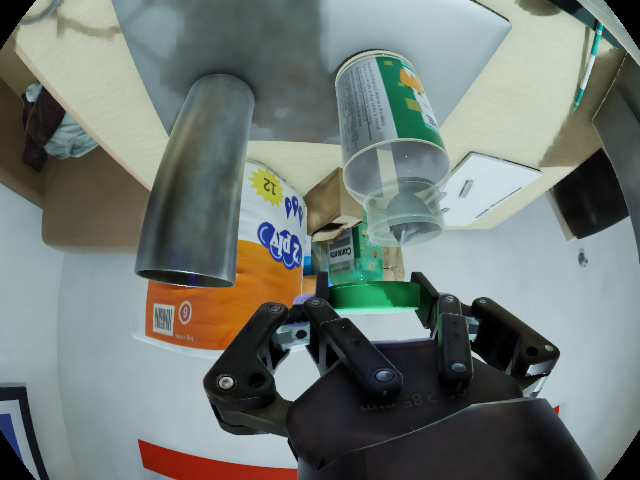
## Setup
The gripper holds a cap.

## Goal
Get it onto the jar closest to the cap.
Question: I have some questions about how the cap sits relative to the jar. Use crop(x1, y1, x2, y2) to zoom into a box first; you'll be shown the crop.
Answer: crop(270, 130, 500, 360)
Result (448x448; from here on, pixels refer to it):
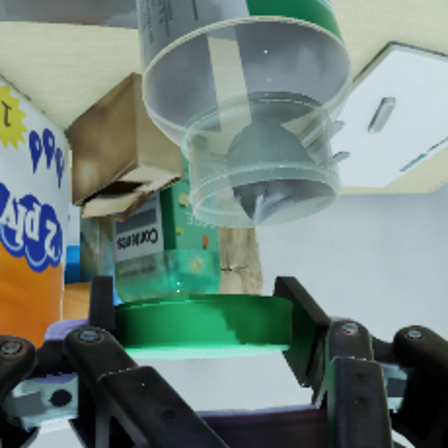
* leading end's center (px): (200, 310)
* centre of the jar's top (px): (266, 206)
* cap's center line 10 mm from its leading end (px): (200, 341)
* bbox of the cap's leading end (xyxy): [107, 294, 292, 322]
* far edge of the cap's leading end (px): (206, 322)
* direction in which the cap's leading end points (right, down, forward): [0.02, -0.94, 0.34]
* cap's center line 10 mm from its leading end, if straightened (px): (201, 341)
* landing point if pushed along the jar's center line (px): (193, 209)
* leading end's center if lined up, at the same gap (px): (277, 306)
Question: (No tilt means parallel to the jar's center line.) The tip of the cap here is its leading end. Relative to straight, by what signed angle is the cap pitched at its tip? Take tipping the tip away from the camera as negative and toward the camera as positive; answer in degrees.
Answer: -2.1°
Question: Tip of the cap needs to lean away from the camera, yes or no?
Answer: No
